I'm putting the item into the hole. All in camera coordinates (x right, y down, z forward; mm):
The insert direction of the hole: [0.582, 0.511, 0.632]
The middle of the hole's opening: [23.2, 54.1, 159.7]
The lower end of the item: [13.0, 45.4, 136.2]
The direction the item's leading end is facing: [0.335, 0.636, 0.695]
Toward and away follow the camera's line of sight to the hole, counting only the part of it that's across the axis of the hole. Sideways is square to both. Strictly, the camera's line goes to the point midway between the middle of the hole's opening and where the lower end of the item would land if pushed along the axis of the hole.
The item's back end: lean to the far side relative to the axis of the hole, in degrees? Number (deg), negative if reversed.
-10.8
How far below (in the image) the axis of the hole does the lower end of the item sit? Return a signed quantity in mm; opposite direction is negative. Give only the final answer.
3.0
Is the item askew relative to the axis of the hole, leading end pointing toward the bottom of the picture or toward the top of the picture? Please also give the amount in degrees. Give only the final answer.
down, 12.3°
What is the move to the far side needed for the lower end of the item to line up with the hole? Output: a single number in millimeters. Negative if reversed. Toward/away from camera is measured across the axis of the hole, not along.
9.2
